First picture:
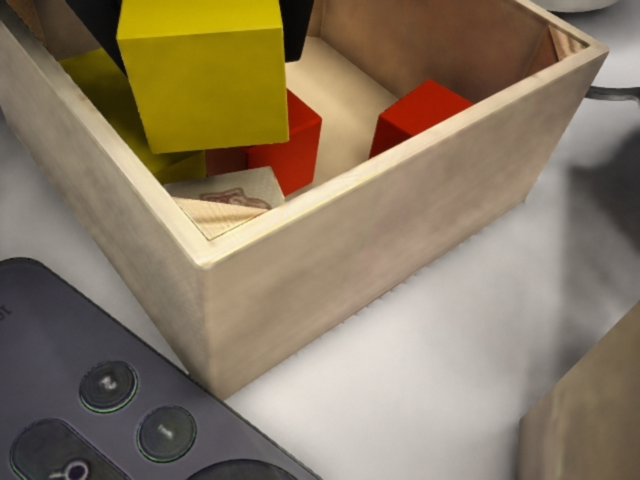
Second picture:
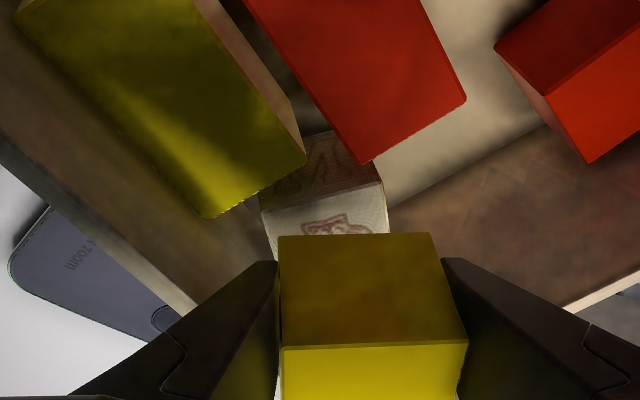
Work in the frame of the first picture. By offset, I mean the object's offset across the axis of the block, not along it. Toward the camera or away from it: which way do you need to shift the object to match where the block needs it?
Toward

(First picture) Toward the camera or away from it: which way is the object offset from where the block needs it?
Away

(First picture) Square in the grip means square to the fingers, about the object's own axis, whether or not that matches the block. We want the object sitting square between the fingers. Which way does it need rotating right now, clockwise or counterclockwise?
It needs rotating counterclockwise, by 2°.

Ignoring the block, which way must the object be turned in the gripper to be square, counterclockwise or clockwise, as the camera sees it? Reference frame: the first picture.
It must be turned counterclockwise in the gripper.

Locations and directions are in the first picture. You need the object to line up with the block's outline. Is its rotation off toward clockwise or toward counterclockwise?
It's off toward clockwise.

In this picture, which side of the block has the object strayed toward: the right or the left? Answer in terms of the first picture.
It has strayed toward the left.

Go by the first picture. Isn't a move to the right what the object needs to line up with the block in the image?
Yes

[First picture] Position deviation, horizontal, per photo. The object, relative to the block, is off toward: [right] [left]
Left

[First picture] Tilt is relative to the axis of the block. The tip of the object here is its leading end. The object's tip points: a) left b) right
b
